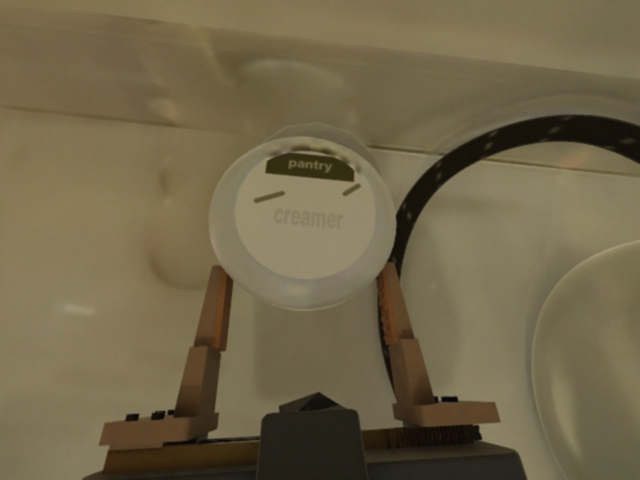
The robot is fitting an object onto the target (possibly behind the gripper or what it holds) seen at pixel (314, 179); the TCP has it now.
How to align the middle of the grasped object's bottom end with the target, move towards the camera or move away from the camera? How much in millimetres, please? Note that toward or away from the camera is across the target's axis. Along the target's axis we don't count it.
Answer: Away, 31 mm
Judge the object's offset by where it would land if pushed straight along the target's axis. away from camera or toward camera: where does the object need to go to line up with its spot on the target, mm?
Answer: away from camera, 31 mm
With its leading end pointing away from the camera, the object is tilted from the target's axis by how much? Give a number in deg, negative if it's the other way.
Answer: 1
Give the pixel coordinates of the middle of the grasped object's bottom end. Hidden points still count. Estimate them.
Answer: (305, 224)
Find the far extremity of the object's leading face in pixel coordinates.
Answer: (310, 151)
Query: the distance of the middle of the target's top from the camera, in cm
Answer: 17.0 cm
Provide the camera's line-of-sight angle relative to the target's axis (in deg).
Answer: 30°
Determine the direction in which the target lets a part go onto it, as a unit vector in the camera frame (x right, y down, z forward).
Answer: [-0.06, 0.32, 0.95]
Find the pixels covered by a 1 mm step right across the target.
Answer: 1.7
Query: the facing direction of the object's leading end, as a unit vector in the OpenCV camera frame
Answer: [-0.06, 0.30, 0.95]
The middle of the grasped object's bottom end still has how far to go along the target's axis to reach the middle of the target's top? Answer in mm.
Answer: 6 mm
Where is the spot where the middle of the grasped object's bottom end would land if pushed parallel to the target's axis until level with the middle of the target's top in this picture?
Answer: (305, 228)
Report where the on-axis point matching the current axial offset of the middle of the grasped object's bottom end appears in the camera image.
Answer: (315, 173)
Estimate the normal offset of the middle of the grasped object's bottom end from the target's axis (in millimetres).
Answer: 31 mm
